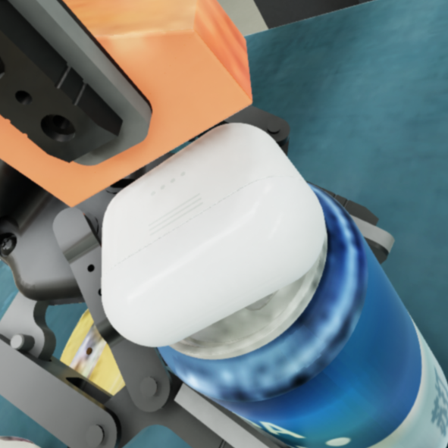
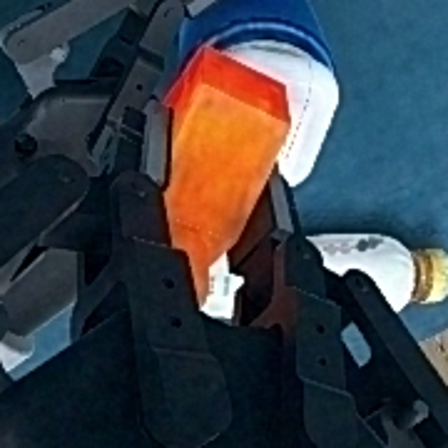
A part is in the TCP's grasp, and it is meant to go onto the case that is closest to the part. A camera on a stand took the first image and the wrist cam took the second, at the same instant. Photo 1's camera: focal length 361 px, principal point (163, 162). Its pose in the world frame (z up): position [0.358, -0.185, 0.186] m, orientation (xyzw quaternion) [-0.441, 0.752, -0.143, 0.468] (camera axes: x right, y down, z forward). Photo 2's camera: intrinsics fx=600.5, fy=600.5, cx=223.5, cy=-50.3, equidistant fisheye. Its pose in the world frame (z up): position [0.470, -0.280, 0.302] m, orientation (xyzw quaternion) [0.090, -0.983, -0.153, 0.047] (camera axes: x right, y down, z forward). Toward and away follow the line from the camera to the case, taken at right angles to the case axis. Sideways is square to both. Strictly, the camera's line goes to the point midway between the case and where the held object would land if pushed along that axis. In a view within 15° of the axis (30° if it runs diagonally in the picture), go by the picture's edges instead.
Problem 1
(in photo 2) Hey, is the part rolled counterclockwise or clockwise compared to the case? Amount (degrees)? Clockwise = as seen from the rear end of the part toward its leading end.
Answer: Clockwise, 17 deg
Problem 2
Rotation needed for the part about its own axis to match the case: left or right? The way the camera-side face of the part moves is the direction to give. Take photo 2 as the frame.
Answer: Left
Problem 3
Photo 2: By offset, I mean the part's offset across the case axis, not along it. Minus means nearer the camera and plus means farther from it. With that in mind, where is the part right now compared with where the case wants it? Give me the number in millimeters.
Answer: -10.6 mm
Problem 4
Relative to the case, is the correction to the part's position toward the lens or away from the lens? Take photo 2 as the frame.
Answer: Away from the lens
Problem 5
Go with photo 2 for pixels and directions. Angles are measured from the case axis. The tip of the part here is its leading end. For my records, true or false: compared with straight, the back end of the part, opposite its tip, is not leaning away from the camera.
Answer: False
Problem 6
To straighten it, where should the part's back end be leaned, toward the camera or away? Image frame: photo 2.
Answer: It should be leaned toward the camera.
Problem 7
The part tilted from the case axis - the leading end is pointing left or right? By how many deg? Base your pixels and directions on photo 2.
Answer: Right, 4 deg
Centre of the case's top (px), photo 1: (171, 199)
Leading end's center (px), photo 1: (154, 129)
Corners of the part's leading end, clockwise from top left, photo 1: (96, 143), (246, 40), (254, 104), (71, 208)
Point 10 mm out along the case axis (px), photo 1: (144, 172)
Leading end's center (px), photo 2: (195, 130)
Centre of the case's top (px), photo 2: (267, 139)
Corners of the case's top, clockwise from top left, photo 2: (234, 80), (333, 97), (296, 190), (205, 177)
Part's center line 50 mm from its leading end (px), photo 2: (190, 250)
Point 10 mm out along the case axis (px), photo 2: (271, 157)
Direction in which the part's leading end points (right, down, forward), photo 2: [-0.01, -0.39, 0.92]
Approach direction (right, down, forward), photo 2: [-0.06, -0.31, 0.95]
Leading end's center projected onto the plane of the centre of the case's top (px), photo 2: (195, 123)
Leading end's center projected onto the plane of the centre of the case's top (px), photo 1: (163, 139)
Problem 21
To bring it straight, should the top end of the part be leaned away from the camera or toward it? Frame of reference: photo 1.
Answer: Lean it 3 degrees toward the camera.
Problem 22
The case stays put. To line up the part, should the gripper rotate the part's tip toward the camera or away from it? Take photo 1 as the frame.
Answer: Rotate the tip 3° away from the camera.
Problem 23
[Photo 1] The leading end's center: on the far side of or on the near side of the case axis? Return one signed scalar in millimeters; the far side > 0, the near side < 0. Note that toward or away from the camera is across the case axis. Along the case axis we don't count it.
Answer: 24.0
